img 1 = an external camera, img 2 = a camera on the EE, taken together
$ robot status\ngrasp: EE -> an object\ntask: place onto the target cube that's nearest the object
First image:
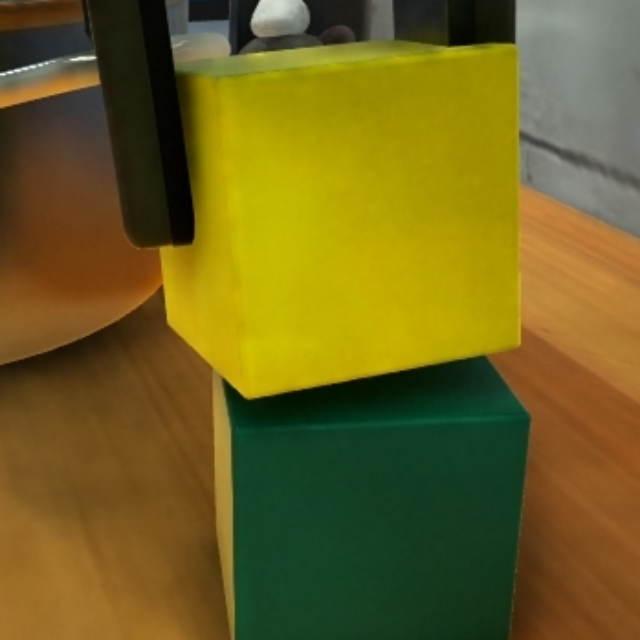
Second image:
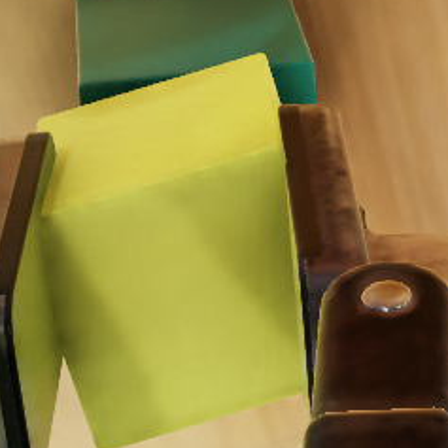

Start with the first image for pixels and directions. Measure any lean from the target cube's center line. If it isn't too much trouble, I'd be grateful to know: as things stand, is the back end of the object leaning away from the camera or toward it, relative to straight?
Away

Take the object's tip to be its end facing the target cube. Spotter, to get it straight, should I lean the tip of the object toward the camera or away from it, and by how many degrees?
Away from the camera, 4.6°

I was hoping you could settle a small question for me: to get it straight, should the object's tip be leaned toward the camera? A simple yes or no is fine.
No

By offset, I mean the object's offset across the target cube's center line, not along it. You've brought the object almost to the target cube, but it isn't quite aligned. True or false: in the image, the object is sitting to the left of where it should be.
True

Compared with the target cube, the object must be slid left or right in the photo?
Right

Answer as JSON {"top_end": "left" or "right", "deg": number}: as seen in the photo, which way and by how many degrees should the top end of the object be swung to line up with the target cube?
{"top_end": "right", "deg": 4.4}
